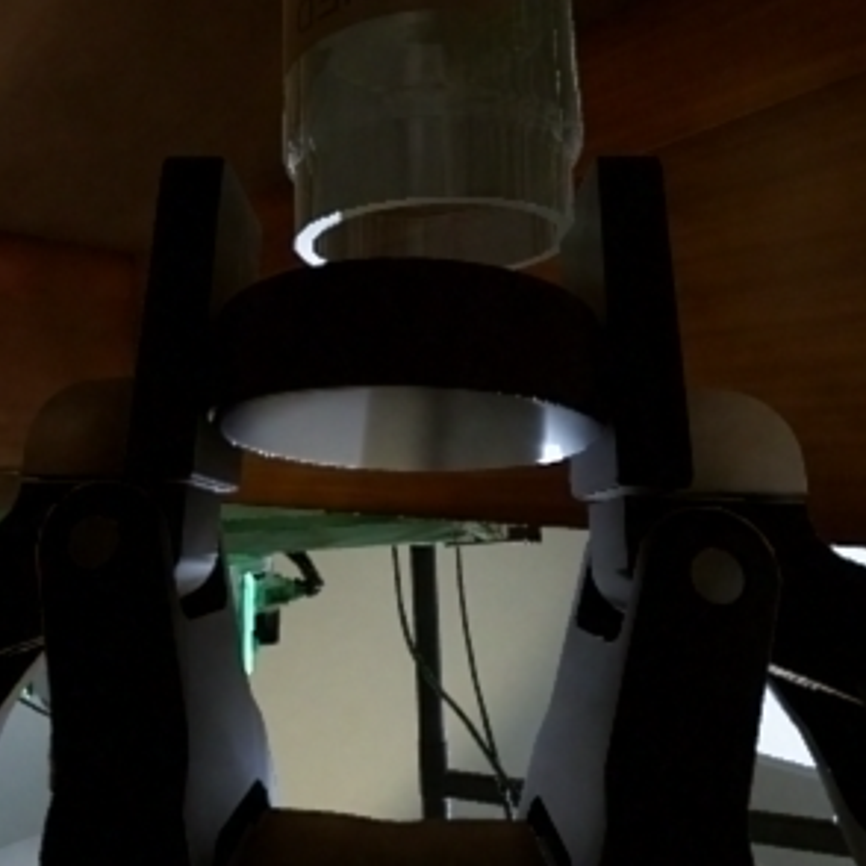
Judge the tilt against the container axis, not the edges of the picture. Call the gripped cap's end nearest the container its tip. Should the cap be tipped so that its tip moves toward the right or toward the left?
Its tip should move toward the left.

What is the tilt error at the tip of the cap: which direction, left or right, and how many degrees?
Right, 3°

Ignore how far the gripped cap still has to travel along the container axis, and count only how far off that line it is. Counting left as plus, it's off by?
4.1 mm

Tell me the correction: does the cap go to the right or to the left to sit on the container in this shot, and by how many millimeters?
To the right, 4.1 millimeters

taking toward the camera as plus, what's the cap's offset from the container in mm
+12.3 mm

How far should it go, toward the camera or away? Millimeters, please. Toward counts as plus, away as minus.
-12.3 mm

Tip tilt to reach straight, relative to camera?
11° toward the camera.

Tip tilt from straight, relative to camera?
11° away from the camera.
